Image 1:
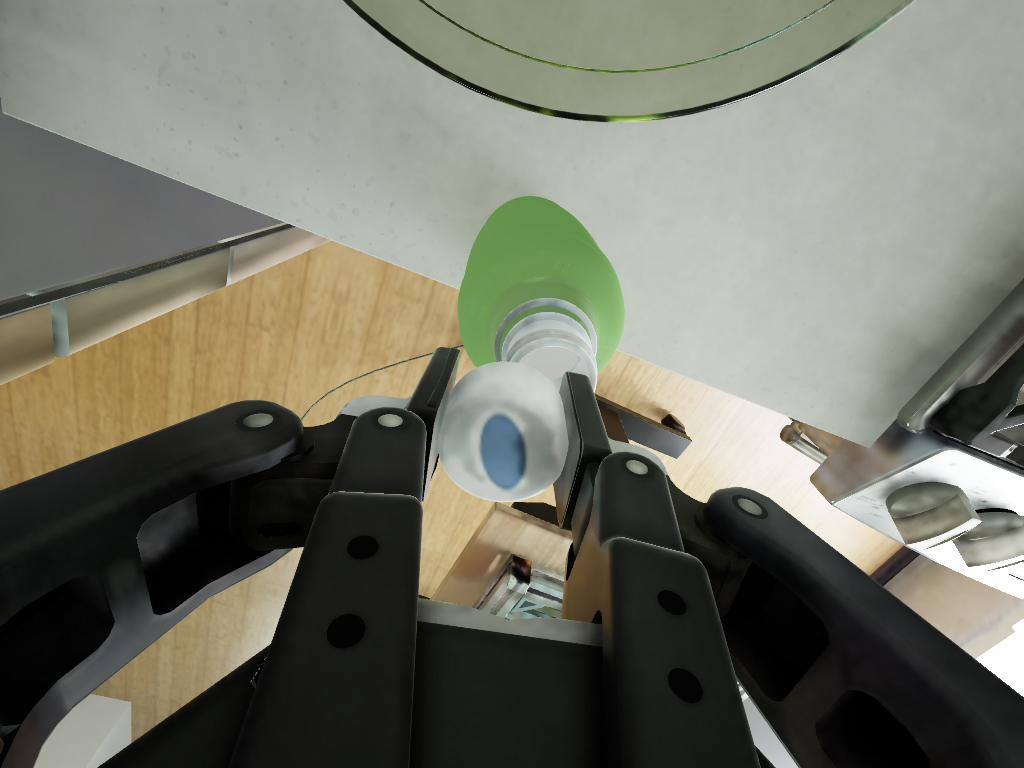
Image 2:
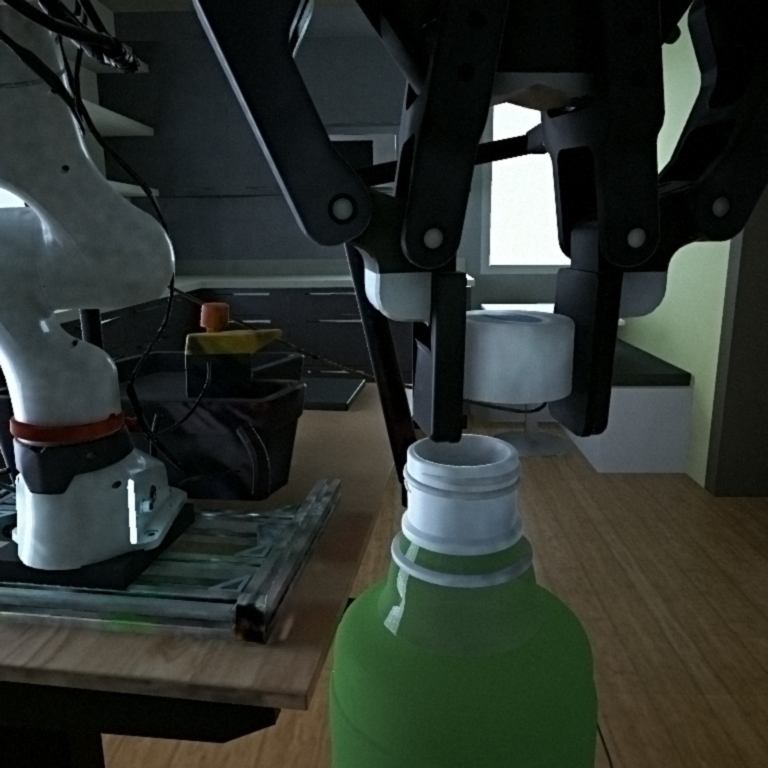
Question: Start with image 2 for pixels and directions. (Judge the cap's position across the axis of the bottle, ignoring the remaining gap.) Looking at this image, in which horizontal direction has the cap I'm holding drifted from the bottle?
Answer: To the right.
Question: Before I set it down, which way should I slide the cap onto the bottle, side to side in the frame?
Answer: Left
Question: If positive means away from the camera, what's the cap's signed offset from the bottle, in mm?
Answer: +8.1 mm
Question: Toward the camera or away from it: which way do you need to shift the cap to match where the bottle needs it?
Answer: Toward
